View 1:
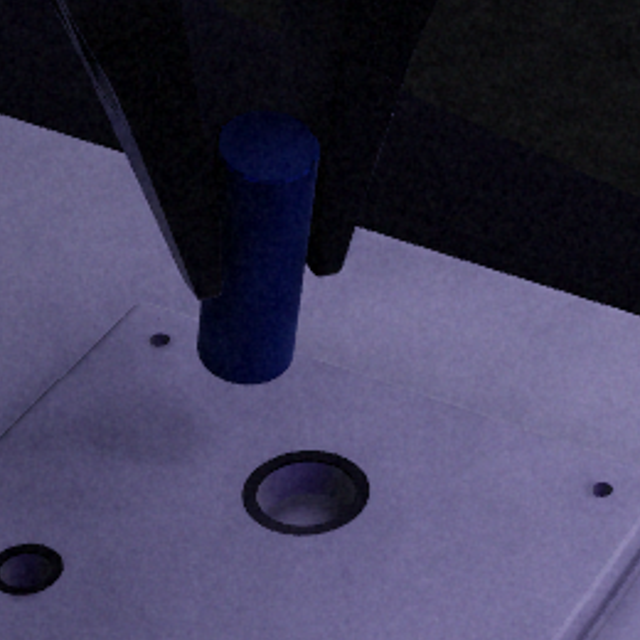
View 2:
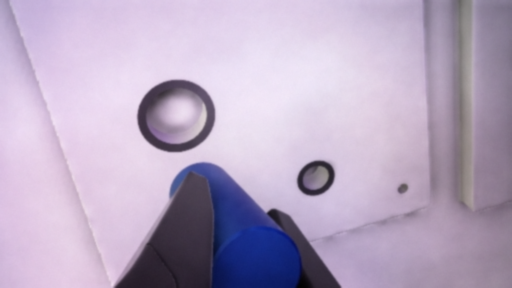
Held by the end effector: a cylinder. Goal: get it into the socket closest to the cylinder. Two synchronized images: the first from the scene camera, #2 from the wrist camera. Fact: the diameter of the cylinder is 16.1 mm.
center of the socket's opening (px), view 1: [306, 492]
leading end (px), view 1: [245, 350]
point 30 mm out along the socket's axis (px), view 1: [297, 358]
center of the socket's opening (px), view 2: [176, 117]
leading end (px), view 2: [201, 193]
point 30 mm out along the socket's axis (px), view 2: [191, 162]
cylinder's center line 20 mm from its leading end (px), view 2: [219, 218]
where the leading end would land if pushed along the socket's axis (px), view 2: [186, 146]
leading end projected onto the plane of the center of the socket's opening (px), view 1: [255, 476]
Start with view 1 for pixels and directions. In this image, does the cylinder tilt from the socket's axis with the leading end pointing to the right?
no
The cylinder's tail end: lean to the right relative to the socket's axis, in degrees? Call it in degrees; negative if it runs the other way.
7
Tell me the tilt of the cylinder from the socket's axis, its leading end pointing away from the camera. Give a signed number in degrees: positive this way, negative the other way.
11
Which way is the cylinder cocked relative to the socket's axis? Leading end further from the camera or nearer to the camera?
further
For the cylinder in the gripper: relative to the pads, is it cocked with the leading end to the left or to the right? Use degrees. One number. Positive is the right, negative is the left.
-1
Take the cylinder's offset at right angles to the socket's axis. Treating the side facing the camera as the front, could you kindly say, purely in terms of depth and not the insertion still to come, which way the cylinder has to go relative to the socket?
Toward the front
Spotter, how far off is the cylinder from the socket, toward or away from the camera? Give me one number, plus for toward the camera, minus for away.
-5.0 mm
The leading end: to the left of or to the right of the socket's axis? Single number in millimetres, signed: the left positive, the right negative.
8.4
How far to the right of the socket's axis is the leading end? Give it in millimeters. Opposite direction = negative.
-8.4
